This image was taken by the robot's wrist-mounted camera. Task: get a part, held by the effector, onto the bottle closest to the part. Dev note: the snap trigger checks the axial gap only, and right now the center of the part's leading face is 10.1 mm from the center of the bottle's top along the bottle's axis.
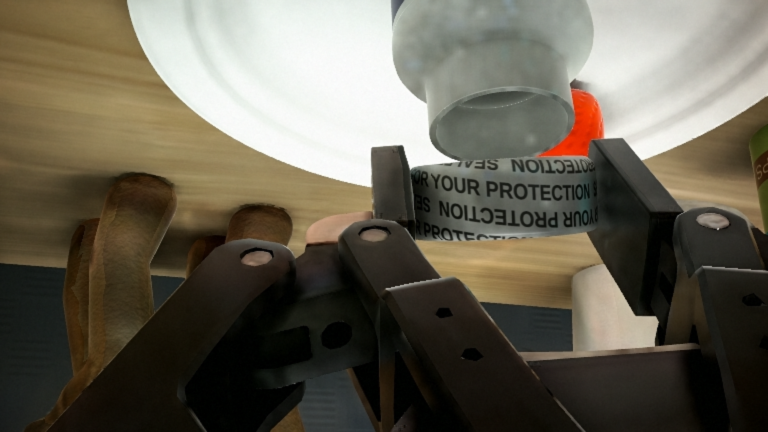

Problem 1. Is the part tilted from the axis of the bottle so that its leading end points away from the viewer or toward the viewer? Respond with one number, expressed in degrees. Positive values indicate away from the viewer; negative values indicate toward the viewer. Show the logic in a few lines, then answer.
If it were straight, the part would be seen about 61° from end-on
It's seen about 88° from end-on
Its rear end leans 88 - 61 = 27° away from the viewer, so its leading end points toward the viewer
So: -27
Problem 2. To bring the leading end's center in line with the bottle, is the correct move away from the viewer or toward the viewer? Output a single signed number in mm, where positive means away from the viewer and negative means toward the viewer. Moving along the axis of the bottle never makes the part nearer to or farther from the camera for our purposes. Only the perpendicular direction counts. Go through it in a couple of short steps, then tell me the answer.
Leading end at (498, 162), bottle at (501, 129)
Gap along the axis ≈ 10.1 mm
Pushed straight on, it lands at (493, 121)
Its miss has a component of 8.9 px toward the viewer
Scale that way ≈ 2.41 px/mm
Offset = 8.9 / 2.41 = 3.7 mm
So: 3.7
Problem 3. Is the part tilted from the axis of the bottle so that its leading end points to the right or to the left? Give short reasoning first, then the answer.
Leading end at (498, 162)
10 mm back along its center line: (500, 209)
If it were straight, that would be at (502, 204)
The difference has a component of 2.9 px to the left
At about 4.85 px/mm, that's 2.9 / 4.85 = 0.6 mm
Its rear end leans asin(0.6 / 10) = 3° that way, so its leading end points to the right
So: right
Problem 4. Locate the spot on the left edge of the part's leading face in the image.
(406, 167)
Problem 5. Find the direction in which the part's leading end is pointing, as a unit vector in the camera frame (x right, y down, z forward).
[-0.06, -1.00, -0.03]
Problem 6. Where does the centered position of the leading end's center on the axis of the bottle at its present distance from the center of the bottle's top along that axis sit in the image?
(506, 169)
